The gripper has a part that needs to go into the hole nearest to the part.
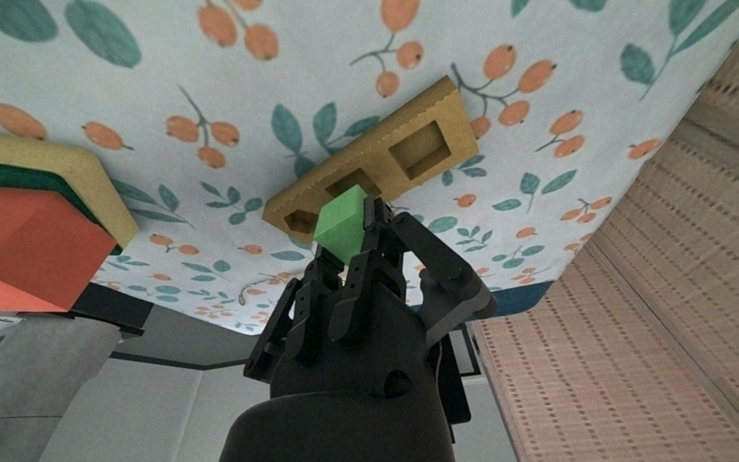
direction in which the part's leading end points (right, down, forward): [-0.01, -0.64, 0.77]

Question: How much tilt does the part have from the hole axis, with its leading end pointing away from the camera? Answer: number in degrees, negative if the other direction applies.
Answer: 12

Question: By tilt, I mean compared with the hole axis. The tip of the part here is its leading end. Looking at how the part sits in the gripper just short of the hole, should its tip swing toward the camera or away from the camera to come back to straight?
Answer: Its tip should swing 12° toward the camera.

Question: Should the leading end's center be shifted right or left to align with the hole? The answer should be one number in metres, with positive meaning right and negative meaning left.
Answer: 0.0021

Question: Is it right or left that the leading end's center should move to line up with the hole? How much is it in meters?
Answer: right, 0.0021 m
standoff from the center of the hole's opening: 0.0264 m

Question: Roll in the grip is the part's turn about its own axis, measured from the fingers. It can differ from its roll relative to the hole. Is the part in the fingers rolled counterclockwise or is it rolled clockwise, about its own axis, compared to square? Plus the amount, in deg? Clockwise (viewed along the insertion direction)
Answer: clockwise, 2 degrees
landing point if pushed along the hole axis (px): (352, 189)
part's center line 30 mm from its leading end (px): (351, 236)
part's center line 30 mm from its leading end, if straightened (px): (354, 241)
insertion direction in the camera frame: [-0.08, -0.78, 0.62]

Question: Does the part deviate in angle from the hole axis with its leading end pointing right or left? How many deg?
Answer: right, 4 degrees

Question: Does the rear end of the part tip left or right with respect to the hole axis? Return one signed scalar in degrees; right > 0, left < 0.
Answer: -4
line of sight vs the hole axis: 42 degrees

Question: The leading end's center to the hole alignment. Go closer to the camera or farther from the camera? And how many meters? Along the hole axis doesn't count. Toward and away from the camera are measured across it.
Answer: farther, 0.0028 m
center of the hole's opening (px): (355, 192)
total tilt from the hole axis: 12 degrees
